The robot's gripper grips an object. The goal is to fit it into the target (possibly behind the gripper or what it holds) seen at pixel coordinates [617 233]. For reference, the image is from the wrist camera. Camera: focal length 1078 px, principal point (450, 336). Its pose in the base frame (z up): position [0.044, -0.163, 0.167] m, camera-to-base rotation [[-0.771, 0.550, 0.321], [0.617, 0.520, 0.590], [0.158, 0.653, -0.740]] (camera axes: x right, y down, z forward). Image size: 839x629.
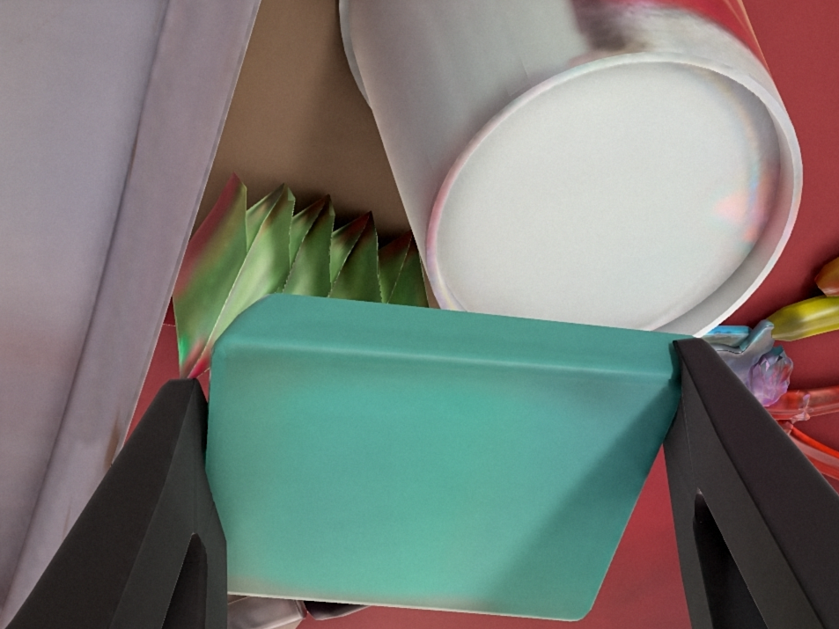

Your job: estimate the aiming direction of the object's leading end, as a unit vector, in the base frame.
[-0.08, 0.07, -0.99]
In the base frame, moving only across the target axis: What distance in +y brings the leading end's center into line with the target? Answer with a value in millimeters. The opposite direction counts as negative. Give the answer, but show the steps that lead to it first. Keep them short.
Move right ≈ 27.8 mm, along [-0.93, 0.37, 0.00]
Move away from the camera ≈ 7.6 mm, along [0.37, 0.93, 0.00]
y: 27.8 × 0.37 + 7.6 × 0.93 = 17.4 mm
Answer: 17.4
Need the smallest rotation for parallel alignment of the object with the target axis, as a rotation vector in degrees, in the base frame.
[-4, -5, 0]
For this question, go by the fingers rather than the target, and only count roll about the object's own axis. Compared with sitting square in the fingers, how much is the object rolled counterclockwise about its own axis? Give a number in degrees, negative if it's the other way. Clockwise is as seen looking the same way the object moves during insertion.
-13
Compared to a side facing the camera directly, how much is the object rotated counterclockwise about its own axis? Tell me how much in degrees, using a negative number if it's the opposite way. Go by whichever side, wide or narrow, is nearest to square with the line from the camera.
-13
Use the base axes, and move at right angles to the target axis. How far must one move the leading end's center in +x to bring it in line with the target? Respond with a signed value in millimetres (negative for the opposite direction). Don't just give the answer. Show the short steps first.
Move right ≈ 27.8 mm, along [-0.93, 0.37, 0.00]
Move away from the camera ≈ 7.6 mm, along [0.37, 0.93, 0.00]
x: 27.8 × -0.93 + 7.6 × 0.37 = -23.0 mm
Answer: -23.0
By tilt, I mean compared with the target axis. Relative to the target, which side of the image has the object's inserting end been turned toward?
Right
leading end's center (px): (450, 447)
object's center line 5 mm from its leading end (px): (453, 482)
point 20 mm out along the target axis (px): (661, 327)
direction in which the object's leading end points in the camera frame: [-0.05, -0.66, 0.75]
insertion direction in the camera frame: [-0.16, -0.65, 0.74]
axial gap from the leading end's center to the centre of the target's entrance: 34.9 mm
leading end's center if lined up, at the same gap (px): (701, 412)
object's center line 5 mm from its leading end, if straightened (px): (458, 481)
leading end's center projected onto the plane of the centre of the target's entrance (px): (409, 259)
